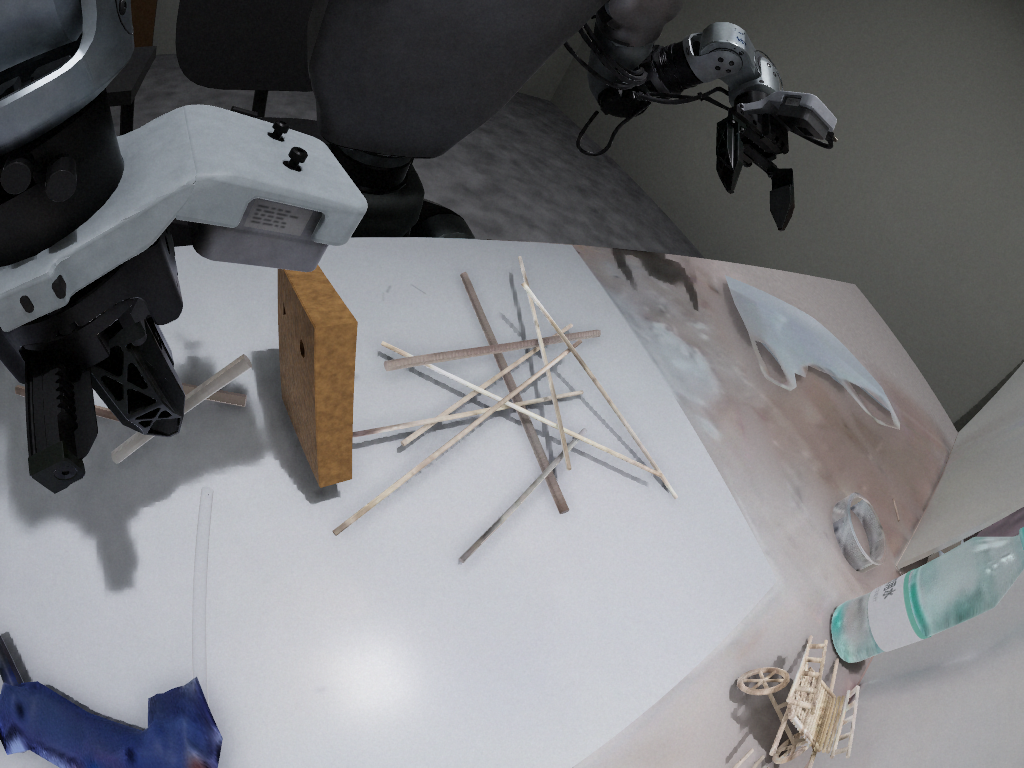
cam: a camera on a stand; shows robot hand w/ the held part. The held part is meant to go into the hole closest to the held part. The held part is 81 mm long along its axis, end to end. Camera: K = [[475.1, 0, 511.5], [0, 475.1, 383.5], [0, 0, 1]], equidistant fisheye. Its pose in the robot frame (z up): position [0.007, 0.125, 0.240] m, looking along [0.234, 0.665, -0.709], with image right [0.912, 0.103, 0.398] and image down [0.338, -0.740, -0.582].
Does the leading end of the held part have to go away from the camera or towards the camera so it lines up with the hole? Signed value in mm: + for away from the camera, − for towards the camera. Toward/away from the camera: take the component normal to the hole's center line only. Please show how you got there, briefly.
Leading end at (248, 361), hole at (302, 349)
Gap along the axis ≈ 23.9 mm
Pushed straight in, it lands at (302, 351)
Its miss has a component of 0.5 px away from the camera
Scale that way ≈ 0.48 px/mm
Offset = 0.5 / 0.48 = 1.0 mm
Final answer: -1.0

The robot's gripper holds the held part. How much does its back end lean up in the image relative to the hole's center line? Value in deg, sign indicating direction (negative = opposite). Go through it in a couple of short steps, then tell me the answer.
Leading end at (248, 361)
50 mm back along its center line: (160, 422)
If it were straight, that would be at (133, 383)
The difference has a component of 46.0 px down in the image
At about 2.46 px/mm, that's 46.0 / 2.46 = 18.7 mm
Its back end leans asin(18.7 / 50) = 22° that way, so its leading end points up in the image
Final answer: -22

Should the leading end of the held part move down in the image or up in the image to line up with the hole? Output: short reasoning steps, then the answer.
Leading end at (248, 361), hole at (302, 349)
Gap along the axis ≈ 23.9 mm
Pushed straight in, it lands at (302, 351)
Its miss has a component of 2.7 px down in the image
Scale that way ≈ 2.37 px/mm
Offset = 2.7 / 2.37 = 1.1 mm
Final answer: up

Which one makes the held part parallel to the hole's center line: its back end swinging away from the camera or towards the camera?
towards

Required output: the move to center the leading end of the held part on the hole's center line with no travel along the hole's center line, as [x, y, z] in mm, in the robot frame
[-0.1, 0.2, 1.6]

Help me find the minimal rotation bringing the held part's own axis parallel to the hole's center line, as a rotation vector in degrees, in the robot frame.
[-18, 23, -6]

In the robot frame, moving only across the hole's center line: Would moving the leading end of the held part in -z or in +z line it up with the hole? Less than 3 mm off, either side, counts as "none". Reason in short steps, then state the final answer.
Move down in the image ≈ -1.1 mm, along [0.48, -0.63, -0.62]
Move away from the camera ≈ -1.1 mm, along [-0.37, 0.49, -0.79]
z: -1.1 × -0.62 + -1.1 × -0.79 = 1.6 mm
Final answer: none

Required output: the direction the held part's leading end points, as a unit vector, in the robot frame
[0.63, 0.60, 0.48]

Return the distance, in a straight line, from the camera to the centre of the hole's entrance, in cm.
20.7 cm

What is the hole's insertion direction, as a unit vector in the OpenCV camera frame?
[0.79, -0.18, 0.59]

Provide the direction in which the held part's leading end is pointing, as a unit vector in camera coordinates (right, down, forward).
[0.83, -0.51, 0.21]

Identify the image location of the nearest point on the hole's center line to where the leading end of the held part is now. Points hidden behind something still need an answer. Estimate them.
(247, 358)

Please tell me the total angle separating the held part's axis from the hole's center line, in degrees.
30

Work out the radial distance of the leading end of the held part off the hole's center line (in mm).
1.6
